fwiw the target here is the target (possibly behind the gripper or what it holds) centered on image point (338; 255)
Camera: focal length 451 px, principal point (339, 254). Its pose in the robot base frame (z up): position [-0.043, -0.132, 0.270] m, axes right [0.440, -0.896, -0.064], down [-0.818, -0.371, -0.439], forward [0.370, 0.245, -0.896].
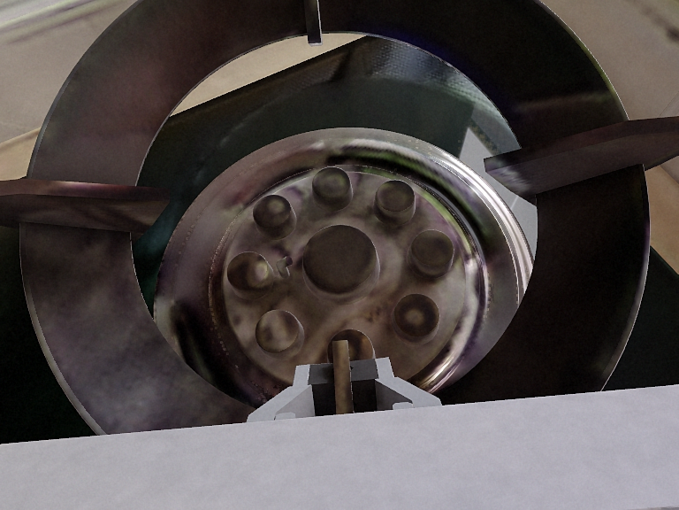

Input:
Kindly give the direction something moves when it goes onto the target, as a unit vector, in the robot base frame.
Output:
[0.00, 0.00, -1.00]
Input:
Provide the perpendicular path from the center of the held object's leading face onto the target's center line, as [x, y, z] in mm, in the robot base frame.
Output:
[0.4, -0.1, 0.0]
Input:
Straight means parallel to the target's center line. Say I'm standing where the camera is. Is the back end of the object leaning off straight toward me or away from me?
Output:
Toward
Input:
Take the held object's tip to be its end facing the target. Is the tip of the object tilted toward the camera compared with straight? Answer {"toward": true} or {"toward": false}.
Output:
{"toward": false}
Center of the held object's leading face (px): (333, 222)
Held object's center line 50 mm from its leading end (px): (327, 184)
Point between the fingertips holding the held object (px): (344, 377)
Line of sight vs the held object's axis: 17 degrees
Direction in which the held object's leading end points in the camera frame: [0.04, 0.22, 0.98]
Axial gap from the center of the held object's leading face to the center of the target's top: 36 mm
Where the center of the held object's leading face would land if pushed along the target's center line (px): (338, 255)
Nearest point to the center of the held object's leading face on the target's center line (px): (334, 222)
